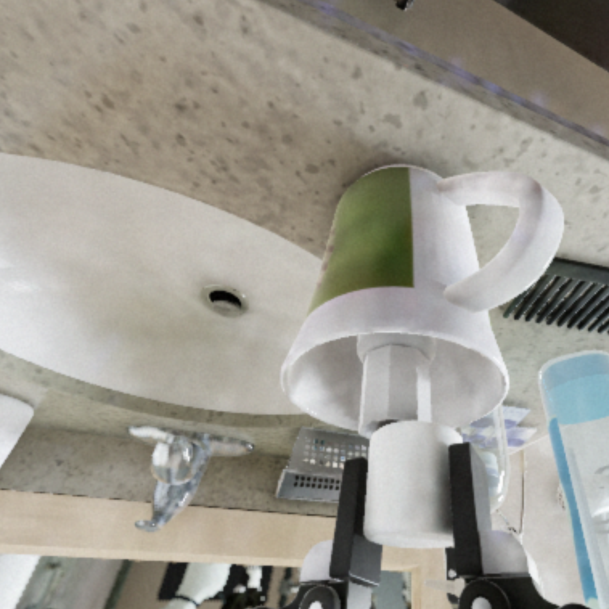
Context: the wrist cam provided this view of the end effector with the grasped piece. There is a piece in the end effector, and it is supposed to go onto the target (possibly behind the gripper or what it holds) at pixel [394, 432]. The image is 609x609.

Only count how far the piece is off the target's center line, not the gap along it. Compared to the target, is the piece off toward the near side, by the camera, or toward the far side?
Toward the near side, 4.5 mm.
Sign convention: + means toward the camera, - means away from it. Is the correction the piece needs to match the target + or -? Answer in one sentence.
The correction is -.
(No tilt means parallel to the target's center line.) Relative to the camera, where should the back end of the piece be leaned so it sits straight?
Away from the camera
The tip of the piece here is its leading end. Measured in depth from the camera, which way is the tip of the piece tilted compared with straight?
Away from the camera
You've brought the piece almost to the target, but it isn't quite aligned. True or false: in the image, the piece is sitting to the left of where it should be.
False
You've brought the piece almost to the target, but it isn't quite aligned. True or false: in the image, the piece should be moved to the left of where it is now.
True
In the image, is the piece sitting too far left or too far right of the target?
Right
